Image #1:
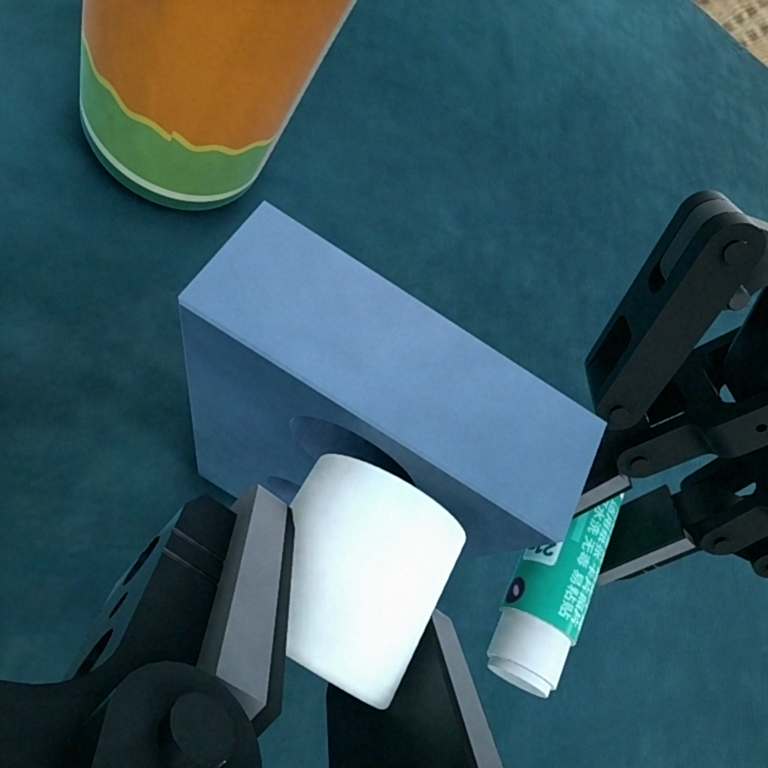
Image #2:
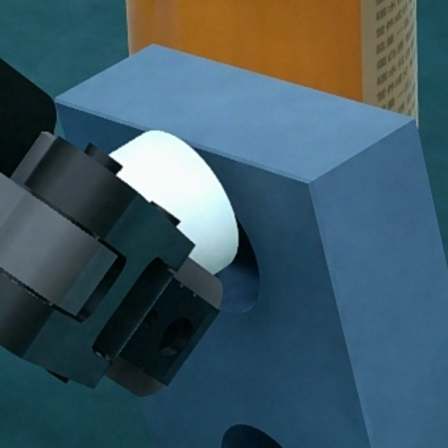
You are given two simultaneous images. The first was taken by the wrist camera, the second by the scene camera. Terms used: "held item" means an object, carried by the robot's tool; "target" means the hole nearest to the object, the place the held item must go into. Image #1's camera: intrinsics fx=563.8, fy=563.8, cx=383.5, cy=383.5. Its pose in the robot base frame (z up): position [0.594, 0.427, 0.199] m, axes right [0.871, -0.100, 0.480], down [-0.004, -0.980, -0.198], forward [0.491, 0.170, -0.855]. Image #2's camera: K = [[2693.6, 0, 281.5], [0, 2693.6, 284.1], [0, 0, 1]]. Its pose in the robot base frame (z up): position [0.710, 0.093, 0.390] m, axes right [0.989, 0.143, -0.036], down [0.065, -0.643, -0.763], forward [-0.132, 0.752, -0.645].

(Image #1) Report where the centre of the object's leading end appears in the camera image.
x=390, y=500
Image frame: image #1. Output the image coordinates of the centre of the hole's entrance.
x=351, y=460
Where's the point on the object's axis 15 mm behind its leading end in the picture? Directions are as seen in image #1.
x=340, y=592
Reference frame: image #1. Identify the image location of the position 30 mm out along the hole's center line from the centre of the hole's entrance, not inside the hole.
x=256, y=620
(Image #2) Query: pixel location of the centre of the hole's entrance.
x=206, y=244
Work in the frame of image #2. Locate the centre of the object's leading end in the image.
x=185, y=199
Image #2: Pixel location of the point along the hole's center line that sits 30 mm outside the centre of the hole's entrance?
x=67, y=329
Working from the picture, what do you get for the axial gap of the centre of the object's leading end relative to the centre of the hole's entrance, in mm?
6.5
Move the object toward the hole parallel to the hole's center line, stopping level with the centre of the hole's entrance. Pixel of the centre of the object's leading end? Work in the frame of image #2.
x=215, y=181
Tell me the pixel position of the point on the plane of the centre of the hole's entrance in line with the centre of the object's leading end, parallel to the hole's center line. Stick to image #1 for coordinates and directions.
x=409, y=464
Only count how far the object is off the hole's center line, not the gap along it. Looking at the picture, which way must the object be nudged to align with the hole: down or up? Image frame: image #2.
Down
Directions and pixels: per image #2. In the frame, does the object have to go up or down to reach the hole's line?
It has to go down in the frame.
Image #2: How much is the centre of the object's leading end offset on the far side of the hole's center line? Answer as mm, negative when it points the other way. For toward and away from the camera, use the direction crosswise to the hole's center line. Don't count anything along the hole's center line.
-13.1
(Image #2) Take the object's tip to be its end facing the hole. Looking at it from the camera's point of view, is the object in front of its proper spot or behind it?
front
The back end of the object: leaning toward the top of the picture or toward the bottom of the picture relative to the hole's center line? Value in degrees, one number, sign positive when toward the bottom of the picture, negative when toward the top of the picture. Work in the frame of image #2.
1
